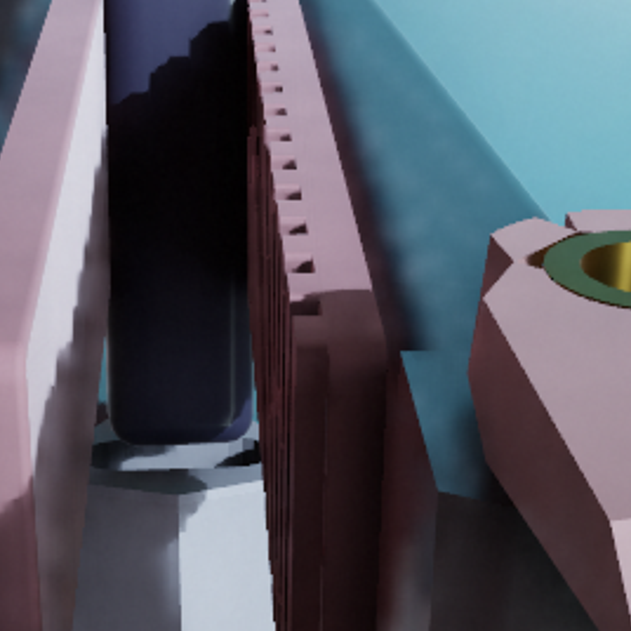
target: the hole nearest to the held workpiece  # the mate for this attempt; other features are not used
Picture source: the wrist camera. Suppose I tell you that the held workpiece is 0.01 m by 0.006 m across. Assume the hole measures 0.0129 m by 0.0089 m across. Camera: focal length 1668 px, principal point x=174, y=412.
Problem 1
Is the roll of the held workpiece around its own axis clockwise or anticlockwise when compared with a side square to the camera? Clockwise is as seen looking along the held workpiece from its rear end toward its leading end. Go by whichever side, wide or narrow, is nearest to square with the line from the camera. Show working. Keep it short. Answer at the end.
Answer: Across its leading end, its midline runs from x=110, y=442 to x=250, y=435
Square to the camera, that would run from x=110, y=440 to x=250, y=438
So it's rolled about 6° anticlockwise
Final answer: Anticlockwise
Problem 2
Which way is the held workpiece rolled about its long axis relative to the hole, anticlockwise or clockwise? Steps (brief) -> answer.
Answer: Across its leading end, its midline runs from x=110, y=442 to x=250, y=435
Matched to the hole, that would run from x=110, y=440 to x=250, y=438
So it's rolled about 5° anticlockwise
Final answer: Anticlockwise
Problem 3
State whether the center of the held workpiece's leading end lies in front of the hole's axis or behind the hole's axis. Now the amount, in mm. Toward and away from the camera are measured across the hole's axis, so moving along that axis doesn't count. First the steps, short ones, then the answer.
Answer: Leading end at x=180, y=439, hole at x=176, y=453
Gap along the axis ≈ 1.6 mm
Pushed straight in, it lands at x=181, y=460
Its miss has a component of 8.0 px toward the viewer
Scale that way ≈ 3.44 px/mm
Offset = 8.0 / 3.44 = 2.3 mm
Final answer: 2.3 mm in front
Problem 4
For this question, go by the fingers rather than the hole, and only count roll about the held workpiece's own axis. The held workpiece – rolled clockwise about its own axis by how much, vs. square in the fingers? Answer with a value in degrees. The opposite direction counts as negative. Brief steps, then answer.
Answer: Across its leading end, its midline runs from x=110, y=442 to x=250, y=435
Square in the fingers, that would run from x=110, y=439 to x=250, y=438
So it's rolled about 7° anticlockwise
Final answer: -7
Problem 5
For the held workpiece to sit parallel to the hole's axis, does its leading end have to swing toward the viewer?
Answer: Yes
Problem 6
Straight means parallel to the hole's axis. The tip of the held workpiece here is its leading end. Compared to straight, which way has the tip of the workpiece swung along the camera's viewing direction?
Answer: Away from the camera
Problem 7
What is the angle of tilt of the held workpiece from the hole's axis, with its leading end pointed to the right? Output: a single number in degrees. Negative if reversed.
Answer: -1
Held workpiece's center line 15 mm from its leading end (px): x=177, y=226
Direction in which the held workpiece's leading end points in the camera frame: [0.01, 0.96, 0.29]
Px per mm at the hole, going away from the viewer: 3.4
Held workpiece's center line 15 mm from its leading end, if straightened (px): x=175, y=223
